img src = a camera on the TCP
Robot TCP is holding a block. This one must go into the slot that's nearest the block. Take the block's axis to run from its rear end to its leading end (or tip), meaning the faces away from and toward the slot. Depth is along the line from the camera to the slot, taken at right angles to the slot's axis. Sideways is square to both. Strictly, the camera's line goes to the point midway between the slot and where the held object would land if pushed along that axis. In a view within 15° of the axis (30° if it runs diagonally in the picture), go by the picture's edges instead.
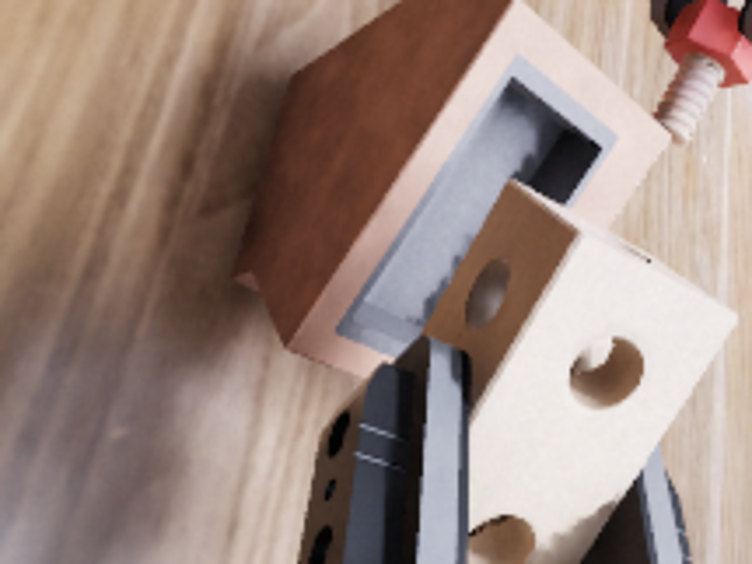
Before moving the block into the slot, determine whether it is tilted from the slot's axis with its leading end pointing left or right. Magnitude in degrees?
Right, 3°
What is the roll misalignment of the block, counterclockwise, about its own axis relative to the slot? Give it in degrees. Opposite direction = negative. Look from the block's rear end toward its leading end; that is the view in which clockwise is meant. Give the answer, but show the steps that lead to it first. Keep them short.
Across its leading end, its midline runs from (408, 506) to (579, 215)
Matched to the slot, that would run from (394, 501) to (591, 222)
So it's rolled about 5° counterclockwise
Final answer: 5
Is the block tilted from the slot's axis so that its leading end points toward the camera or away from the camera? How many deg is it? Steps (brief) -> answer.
If it were straight, the block would be seen about 42° from end-on
It's seen about 33° from end-on
Its rear end leans 42 - 33 = 9° toward the camera, so its leading end points away from the camera
Final answer: Away, 9°
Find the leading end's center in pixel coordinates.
(490, 366)
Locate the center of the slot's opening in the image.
(481, 231)
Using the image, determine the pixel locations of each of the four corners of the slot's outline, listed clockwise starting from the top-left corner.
(512, 75), (604, 148), (454, 365), (351, 319)
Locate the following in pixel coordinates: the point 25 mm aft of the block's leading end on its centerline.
(539, 445)
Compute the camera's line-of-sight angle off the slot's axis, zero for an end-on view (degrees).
34°
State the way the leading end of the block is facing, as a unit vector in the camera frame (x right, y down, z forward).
[-0.29, -0.35, 0.89]
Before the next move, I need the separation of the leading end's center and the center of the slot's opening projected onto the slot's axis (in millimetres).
40.8 mm
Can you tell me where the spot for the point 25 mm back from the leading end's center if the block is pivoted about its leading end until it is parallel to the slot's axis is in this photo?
(561, 453)
